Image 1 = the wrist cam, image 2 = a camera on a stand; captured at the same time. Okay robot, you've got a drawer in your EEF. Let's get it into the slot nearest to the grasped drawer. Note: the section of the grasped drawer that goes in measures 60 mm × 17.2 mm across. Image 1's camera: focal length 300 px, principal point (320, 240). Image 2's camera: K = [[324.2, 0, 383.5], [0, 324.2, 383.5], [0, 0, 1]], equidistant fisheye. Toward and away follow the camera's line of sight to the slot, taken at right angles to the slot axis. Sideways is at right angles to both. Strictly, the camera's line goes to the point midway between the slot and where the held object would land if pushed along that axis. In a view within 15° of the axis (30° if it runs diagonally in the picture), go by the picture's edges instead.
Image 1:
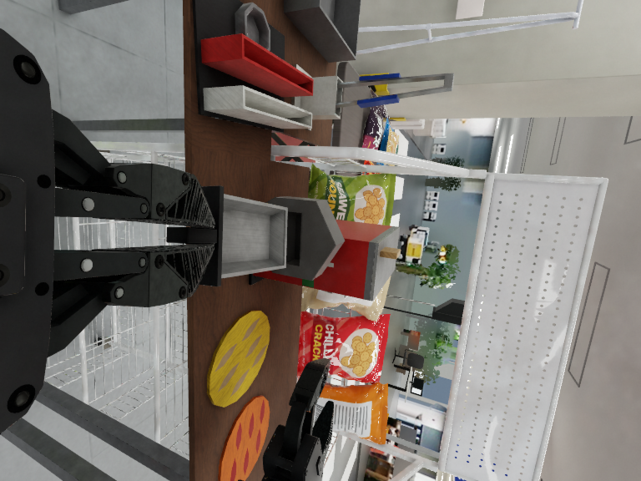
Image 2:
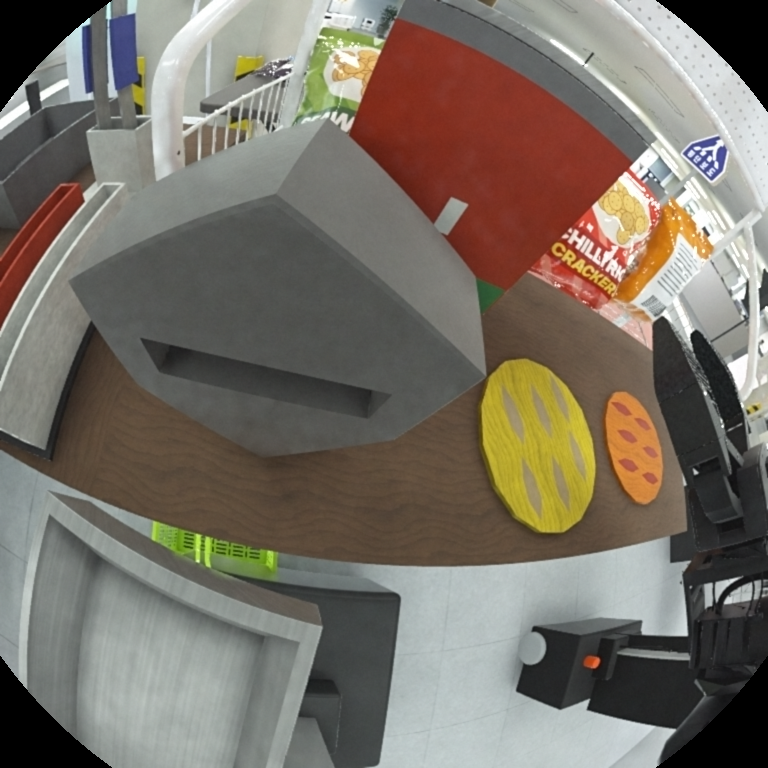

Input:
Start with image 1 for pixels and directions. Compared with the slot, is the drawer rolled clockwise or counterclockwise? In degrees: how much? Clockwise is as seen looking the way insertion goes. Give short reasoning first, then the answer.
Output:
Across its leading end, its midline runs from (278, 267) to (280, 207)
Matched to the slot, that would run from (275, 267) to (283, 207)
So it's rolled about 6° counterclockwise
So: Counterclockwise, 6 degrees
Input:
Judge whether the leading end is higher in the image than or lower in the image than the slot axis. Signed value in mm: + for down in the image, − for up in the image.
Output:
-6.1
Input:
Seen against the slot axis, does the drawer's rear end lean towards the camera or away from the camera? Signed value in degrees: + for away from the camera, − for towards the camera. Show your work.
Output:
If it were straight, the drawer would be seen about 33° from end-on
It's seen about 30° from end-on
Its rear end leans 33 - 30 = 3° towards the camera, so its leading end points away from the camera
So: -3
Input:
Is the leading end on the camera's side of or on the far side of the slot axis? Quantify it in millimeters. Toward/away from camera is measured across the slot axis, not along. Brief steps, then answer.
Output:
Image 1: leading end at (279, 237), slot at (293, 239)
Image 2: leading end at (174, 560), slot at (260, 382)
Let g be the gap along the axis, d the offset away from image 1's camera, and s the offset downward in image 1
s ≈ -6.1 mm
In image 1 it looks 12.4 mm out along the axis: 0.5 g + 0.86 d + 0.01 s = 12.4
In image 2 it looks 38.2 mm out along the axis: 0.92 g + 0.34 d - 0.19 s = 38.2
Solving: g = 44.5 mm, d = -11.4 mm
So: Camera's side, 11.4 mm
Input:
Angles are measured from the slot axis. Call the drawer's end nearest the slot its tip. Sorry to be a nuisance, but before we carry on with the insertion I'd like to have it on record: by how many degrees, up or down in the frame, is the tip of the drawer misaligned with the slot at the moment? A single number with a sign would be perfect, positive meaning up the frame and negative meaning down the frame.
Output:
-9°
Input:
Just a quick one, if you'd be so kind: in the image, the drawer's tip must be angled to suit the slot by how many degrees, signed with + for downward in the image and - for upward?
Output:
-9°
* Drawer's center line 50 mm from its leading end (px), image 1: (249, 236)
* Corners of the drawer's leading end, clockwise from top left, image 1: (273, 207), (287, 207), (286, 268), (271, 266)
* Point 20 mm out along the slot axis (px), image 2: (243, 461)
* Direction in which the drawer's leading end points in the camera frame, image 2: [0.24, -0.85, 0.48]
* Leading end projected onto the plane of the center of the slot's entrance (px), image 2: (218, 358)
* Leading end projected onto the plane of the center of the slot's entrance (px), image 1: (299, 231)
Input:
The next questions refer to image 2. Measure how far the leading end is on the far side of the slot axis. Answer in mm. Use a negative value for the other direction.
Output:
-6.2
